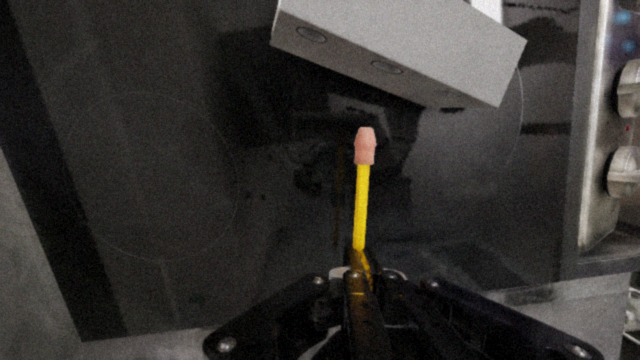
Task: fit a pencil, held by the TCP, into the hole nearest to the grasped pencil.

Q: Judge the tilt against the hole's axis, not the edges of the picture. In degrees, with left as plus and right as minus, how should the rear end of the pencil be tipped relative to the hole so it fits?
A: +15°
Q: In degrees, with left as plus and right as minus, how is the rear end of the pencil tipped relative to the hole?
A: -15°
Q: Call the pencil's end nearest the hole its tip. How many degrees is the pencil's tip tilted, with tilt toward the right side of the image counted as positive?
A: -15°
